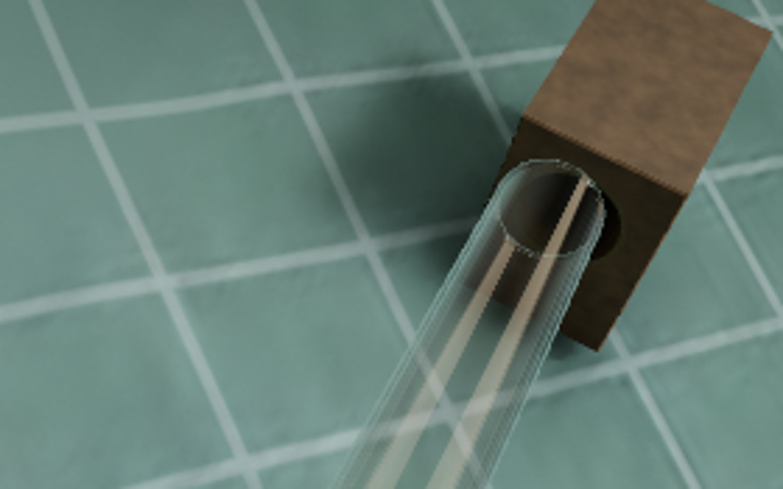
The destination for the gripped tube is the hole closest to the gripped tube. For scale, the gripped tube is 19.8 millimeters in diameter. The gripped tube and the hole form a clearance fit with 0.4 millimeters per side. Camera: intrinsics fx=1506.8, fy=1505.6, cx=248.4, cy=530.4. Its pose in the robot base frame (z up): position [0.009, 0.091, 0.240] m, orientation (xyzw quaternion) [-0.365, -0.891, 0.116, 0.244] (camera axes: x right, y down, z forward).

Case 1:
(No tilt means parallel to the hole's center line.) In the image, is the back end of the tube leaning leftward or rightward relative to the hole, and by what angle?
Rightward, 2°

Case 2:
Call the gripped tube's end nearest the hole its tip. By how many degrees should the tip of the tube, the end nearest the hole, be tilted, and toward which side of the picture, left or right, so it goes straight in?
2° to the right

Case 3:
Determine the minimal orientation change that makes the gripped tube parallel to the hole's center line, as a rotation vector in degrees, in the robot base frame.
[-3, 13, 0]

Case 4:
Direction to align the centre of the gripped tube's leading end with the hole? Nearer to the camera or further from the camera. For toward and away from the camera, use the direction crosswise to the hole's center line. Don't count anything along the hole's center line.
Further

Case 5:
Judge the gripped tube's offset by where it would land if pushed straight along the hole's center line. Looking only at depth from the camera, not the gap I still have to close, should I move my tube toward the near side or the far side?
Toward the far side.

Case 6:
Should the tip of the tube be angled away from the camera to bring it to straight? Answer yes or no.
no

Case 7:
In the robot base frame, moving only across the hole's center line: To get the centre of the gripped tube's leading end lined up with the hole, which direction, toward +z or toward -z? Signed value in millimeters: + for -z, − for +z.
12.2

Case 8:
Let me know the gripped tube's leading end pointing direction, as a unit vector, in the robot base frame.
[-0.95, -0.19, -0.23]
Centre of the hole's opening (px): (568, 218)
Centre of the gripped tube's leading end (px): (549, 209)
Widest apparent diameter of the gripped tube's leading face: 112 px
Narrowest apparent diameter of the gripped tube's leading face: 99 px
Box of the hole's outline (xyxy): [517, 173, 620, 261]
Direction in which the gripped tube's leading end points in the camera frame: [0.37, -0.61, 0.70]
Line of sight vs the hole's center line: 43°
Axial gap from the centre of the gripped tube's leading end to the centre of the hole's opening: 14.4 mm
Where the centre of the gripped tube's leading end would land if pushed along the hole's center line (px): (577, 161)
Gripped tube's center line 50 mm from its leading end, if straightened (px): (436, 399)
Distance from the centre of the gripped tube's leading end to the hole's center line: 13.6 mm
